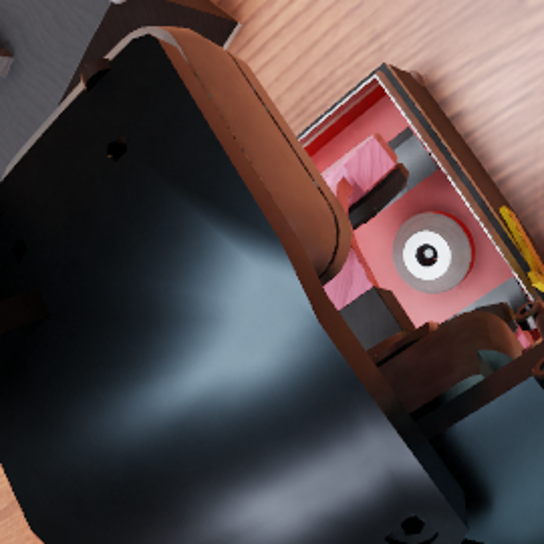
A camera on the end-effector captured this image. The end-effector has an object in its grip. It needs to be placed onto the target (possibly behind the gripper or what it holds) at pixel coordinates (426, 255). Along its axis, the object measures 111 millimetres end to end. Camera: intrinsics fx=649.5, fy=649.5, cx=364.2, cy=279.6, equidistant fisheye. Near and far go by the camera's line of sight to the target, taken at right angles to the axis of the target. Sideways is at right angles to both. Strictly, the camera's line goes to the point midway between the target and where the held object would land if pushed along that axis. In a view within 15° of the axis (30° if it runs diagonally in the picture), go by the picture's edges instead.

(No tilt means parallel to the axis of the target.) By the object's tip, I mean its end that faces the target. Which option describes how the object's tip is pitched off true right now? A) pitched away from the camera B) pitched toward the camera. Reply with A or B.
A

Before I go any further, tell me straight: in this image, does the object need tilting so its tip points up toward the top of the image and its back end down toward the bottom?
No

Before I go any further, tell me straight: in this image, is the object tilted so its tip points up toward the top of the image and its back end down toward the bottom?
Yes
